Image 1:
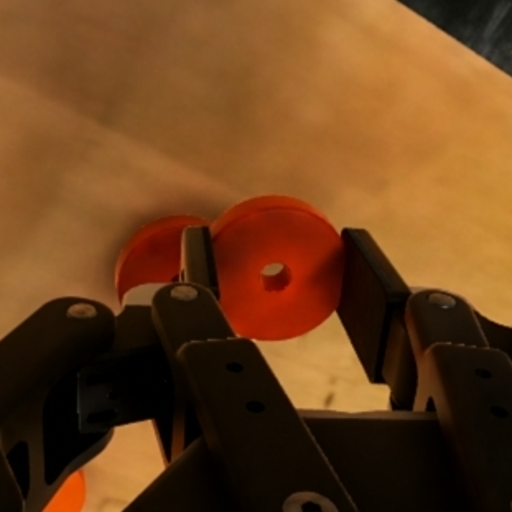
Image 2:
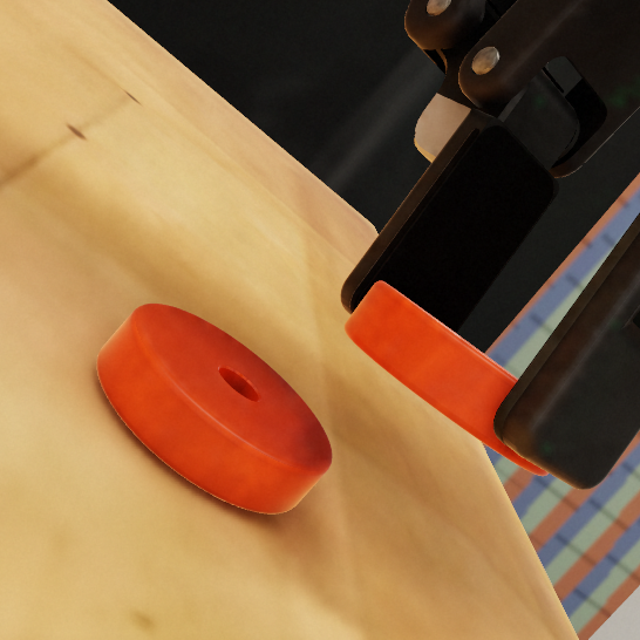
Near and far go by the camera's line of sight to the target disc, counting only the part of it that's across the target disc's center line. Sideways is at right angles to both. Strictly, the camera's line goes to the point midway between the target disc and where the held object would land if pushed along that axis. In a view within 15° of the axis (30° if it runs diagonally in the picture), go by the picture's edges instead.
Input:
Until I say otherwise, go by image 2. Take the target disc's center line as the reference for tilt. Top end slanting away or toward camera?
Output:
away

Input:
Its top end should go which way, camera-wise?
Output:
Toward the camera.

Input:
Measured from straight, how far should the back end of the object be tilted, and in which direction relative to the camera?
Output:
6.8°, toward the camera

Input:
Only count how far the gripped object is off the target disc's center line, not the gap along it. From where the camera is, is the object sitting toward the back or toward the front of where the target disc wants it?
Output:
front

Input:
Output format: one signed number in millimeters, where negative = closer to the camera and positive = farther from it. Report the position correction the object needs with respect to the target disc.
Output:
2.2

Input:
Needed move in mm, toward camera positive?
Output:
-2.2 mm

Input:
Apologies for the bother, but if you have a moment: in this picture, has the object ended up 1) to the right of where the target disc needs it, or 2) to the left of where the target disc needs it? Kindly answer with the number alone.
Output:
1

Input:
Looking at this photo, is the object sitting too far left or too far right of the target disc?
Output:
It's sitting too far right.

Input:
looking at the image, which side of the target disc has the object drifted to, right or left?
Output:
right

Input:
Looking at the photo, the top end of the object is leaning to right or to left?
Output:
left

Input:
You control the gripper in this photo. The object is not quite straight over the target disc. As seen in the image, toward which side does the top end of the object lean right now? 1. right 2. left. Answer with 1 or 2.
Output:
2
